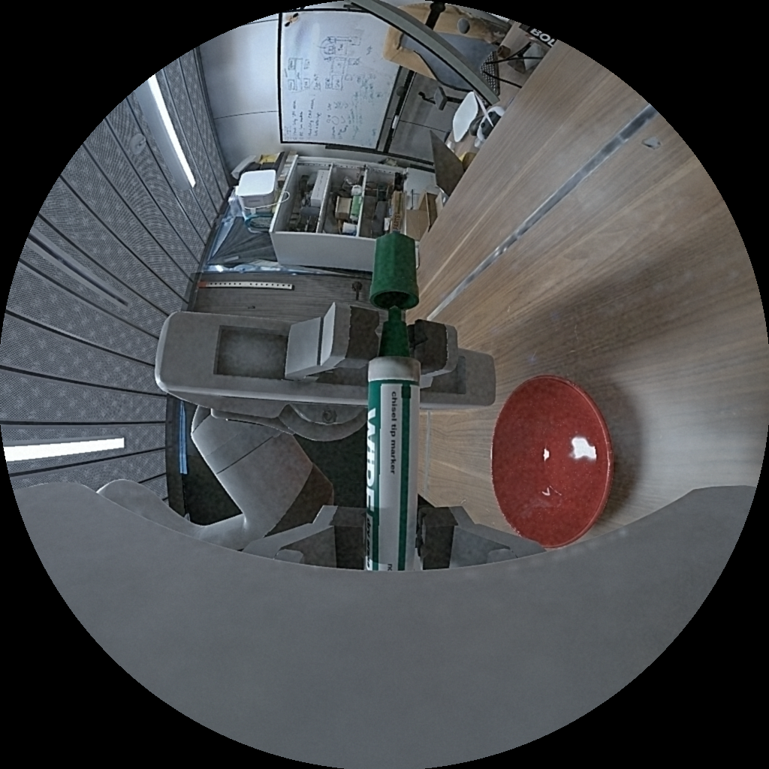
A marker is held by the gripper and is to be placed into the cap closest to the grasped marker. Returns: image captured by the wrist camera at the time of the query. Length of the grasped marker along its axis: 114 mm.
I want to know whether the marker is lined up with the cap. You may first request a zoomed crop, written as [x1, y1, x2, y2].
[320, 270, 470, 420]
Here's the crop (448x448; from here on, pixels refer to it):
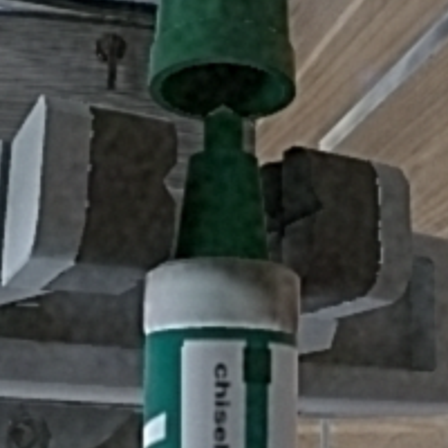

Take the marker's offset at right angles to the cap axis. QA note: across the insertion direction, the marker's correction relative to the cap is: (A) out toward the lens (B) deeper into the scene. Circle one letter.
B

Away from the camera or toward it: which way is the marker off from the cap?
toward

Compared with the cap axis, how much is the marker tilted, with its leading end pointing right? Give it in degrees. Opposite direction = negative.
-0.6
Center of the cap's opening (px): [222, 92]
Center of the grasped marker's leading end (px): [223, 104]
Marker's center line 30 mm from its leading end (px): [221, 365]
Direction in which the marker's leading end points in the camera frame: [0.02, -0.99, 0.12]
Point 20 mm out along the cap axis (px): [219, 253]
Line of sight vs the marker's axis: 65.9°
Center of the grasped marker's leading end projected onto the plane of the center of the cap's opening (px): [223, 83]
